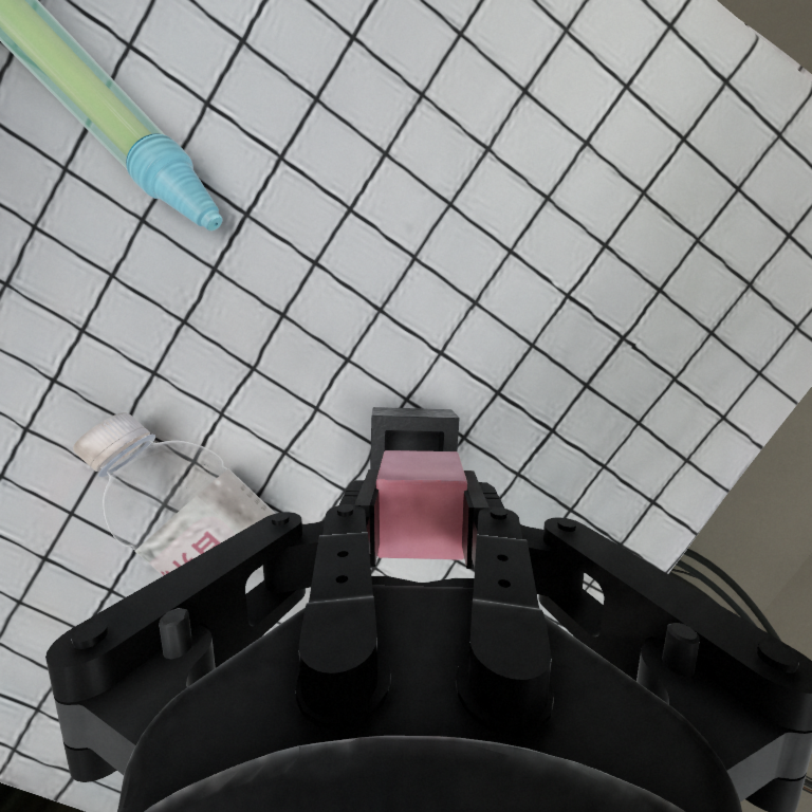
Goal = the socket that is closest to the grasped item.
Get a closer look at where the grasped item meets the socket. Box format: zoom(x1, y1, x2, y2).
zoom(330, 320, 540, 530)
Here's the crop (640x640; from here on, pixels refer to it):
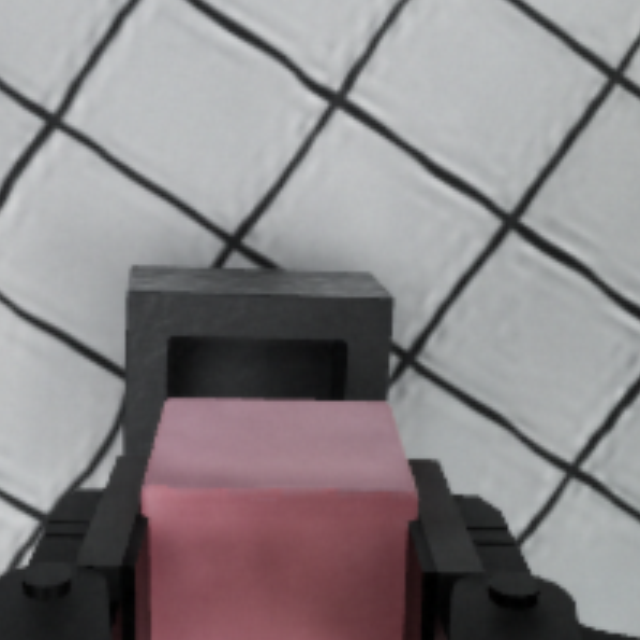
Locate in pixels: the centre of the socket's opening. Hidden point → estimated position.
(254, 423)
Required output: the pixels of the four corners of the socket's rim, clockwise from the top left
(168, 335), (348, 340), (338, 507), (162, 504)
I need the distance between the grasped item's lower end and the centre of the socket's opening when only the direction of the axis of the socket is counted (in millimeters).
59.6
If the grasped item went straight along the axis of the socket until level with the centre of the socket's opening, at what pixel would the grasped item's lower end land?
(247, 385)
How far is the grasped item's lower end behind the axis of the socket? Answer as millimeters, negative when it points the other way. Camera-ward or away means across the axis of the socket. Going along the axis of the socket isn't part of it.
-8.0
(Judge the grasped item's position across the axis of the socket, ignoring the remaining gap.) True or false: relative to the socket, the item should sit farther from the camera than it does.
True
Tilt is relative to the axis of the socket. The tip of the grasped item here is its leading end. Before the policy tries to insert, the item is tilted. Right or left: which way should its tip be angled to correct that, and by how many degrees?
Left, 5 degrees
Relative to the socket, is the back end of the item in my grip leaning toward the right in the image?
No
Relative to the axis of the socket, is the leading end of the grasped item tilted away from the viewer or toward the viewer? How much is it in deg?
1° toward
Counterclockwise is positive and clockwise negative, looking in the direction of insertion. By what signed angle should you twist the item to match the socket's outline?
-2°
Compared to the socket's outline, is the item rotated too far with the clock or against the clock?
against
